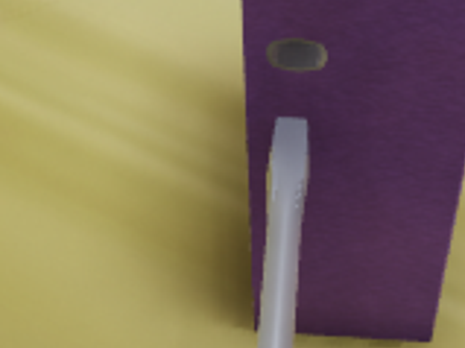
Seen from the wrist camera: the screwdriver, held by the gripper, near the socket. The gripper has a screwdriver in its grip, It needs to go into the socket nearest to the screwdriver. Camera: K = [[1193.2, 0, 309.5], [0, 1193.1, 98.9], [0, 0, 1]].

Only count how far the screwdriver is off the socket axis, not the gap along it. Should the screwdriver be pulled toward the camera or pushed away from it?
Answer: pulled
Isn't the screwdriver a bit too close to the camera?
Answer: No
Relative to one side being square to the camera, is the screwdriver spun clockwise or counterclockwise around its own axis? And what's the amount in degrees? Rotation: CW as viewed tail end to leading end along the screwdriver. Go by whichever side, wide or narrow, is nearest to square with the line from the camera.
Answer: counterclockwise, 1°
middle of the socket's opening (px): (296, 55)
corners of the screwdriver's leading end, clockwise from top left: (275, 115), (308, 117), (308, 123), (275, 121)
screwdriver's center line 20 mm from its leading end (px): (280, 273)
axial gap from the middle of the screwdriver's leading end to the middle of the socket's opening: 6.3 mm
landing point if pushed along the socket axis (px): (295, 76)
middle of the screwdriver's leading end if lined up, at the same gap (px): (292, 98)
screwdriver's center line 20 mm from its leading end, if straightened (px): (277, 276)
